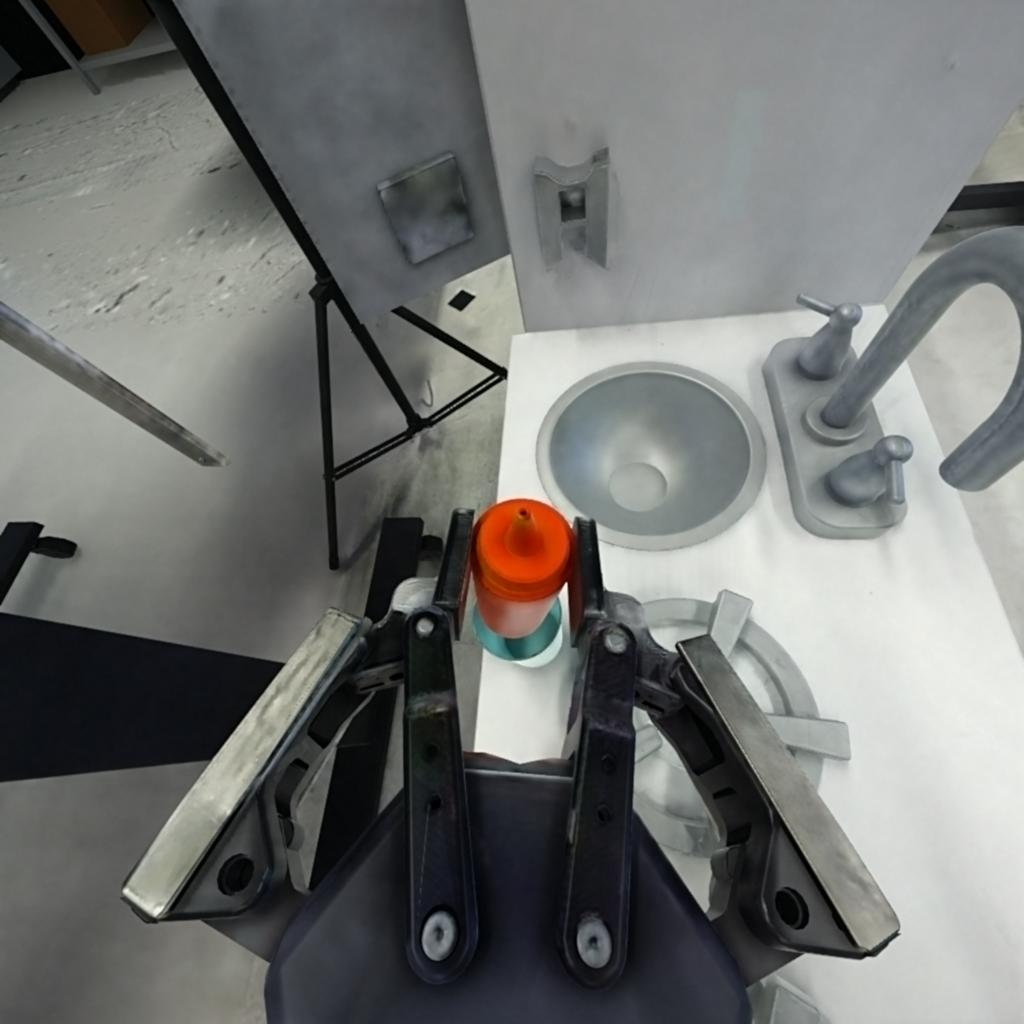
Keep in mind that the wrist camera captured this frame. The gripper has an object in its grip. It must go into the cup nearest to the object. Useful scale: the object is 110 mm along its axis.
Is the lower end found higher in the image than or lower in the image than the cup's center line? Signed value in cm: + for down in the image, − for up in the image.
-0.24
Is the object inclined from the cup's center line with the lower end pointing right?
No
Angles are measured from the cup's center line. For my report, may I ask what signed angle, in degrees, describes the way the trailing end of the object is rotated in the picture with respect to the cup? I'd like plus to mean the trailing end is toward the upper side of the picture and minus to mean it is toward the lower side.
-2°
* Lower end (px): (512,602)
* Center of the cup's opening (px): (515,613)
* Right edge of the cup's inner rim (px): (559,611)
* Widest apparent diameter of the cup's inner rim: 88 px
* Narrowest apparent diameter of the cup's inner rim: 85 px
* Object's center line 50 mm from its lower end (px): (517,575)
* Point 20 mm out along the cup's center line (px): (509,603)
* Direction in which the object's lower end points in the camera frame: [-0.04, 0.40, 0.92]
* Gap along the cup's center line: 1.19 cm
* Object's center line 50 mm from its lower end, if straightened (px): (491,572)
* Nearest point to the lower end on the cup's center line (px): (512,607)
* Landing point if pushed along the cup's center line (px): (516,608)
